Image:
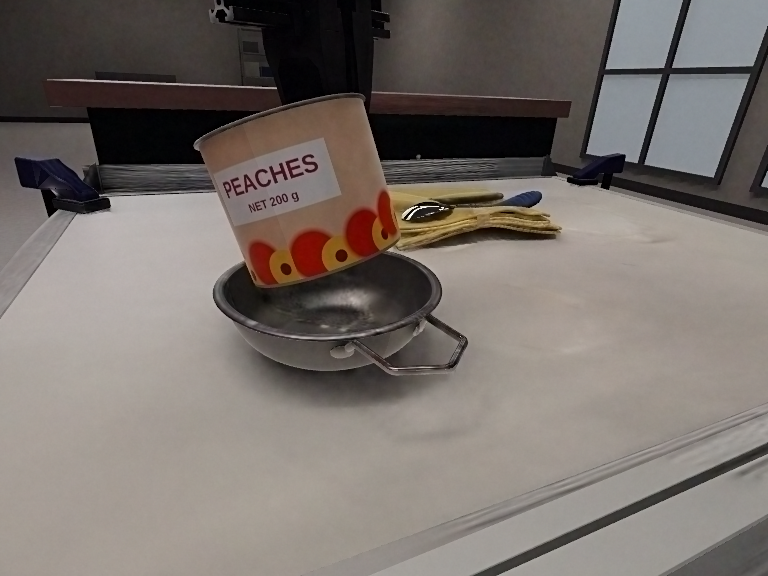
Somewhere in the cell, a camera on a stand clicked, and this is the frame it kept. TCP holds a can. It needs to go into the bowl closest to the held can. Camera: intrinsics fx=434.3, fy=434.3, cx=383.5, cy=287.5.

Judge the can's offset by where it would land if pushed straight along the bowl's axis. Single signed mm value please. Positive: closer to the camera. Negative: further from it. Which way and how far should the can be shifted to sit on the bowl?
-7
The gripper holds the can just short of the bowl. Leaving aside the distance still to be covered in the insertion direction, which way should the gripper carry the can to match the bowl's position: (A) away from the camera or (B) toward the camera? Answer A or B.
A
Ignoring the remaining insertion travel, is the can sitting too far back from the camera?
No.
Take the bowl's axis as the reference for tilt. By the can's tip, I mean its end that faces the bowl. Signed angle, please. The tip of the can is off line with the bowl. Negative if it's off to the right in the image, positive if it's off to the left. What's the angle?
-18°
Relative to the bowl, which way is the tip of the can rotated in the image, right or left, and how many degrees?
Right, 18 degrees
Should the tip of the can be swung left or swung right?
It should be swung left.
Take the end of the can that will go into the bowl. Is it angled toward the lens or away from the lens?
Toward the lens
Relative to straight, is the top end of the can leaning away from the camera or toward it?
It leans 10 degrees away from the camera.
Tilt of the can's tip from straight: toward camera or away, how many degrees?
Toward, 10°
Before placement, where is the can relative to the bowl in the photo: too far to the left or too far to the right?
It's too far to the left.
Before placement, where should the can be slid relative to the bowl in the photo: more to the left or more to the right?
It should be slid more to the right.
